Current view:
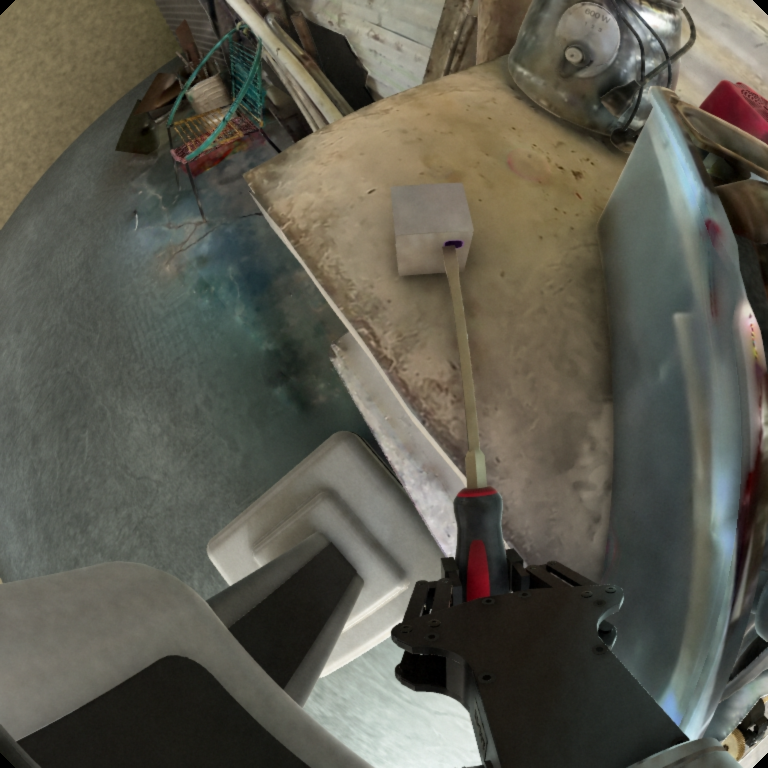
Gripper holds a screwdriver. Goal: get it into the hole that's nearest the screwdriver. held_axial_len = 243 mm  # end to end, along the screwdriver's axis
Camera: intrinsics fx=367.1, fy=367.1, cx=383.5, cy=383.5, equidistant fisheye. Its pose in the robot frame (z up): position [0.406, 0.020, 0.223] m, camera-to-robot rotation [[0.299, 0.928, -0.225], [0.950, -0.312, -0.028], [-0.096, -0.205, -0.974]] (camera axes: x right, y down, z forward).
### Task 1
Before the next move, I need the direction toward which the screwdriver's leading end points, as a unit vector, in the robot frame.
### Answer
[-0.97, 0.24, 0.01]

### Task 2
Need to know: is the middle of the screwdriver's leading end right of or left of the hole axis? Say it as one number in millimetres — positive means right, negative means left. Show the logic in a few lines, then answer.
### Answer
Leading end at x=448, y=246, hole at x=453, y=244
Gap along the axis ≈ 0.6 mm
Pushed straight in, it lands at x=448, y=245
Its miss has a component of 5.5 px left
Scale that way ≈ 1.65 px/mm
Offset = 5.5 / 1.65 = 3.3 mm
Answer: -3.3

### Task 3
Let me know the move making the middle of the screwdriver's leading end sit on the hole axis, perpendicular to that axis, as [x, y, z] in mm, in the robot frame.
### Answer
[0.8, 3.1, 0.7]

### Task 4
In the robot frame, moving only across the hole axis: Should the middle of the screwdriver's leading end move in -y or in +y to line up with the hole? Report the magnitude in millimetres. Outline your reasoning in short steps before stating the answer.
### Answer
Move right ≈ 3.3 mm, along [0.23, 0.96, 0.16]
Move away from the camera ≈ -0.2 mm, along [0.04, 0.16, -0.99]
y: 3.3 × 0.96 + -0.2 × 0.16 = 3.1 mm
Answer: +y, 3.1 mm

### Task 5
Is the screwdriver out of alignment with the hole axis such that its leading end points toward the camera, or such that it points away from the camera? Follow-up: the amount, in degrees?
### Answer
0°

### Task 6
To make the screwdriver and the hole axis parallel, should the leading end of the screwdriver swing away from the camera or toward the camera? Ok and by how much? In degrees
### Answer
0°

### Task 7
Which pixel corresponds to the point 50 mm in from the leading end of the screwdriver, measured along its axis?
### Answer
x=460, y=322

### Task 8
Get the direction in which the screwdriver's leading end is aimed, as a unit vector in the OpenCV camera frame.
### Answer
[-0.07, -0.98, 0.20]

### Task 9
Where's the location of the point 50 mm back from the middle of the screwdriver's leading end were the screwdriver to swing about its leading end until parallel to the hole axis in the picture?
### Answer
x=460, y=322

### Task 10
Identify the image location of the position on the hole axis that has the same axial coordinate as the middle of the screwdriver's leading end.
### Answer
x=453, y=245

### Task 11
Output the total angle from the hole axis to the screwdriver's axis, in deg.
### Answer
1°
